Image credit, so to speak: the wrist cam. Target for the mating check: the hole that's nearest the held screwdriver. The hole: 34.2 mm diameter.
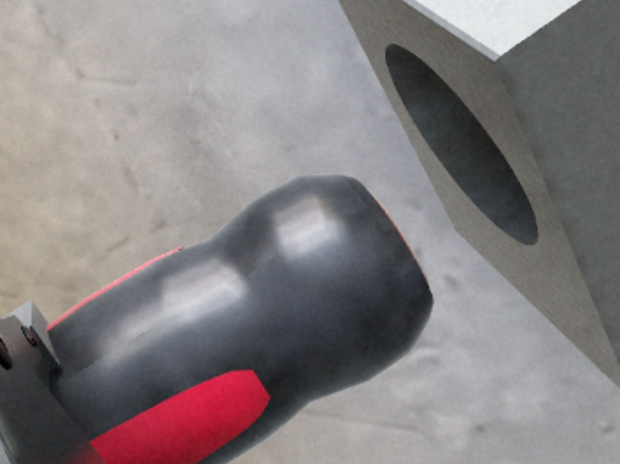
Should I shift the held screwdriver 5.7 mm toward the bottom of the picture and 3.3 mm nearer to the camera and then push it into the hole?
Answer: Not yet. That move goes the wrong way. Tilt the held screwdriver's tail end 3° toward the bottom of the picture, pivoting on its leading end. Shift the held screwdriver 5.7 mm toward the top of the picture and 3.3 mm nearer to the camera. Then push it straight in.

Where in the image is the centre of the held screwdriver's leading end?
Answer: (397,236)

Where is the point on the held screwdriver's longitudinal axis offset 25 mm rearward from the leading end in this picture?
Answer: (248,326)

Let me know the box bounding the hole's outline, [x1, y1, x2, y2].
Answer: [385, 44, 538, 244]

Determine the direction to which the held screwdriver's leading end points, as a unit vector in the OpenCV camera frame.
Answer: [0.84, -0.52, -0.12]

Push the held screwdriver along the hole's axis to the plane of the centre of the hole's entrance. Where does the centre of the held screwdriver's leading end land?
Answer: (478,182)

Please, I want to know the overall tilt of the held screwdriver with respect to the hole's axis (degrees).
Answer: 3
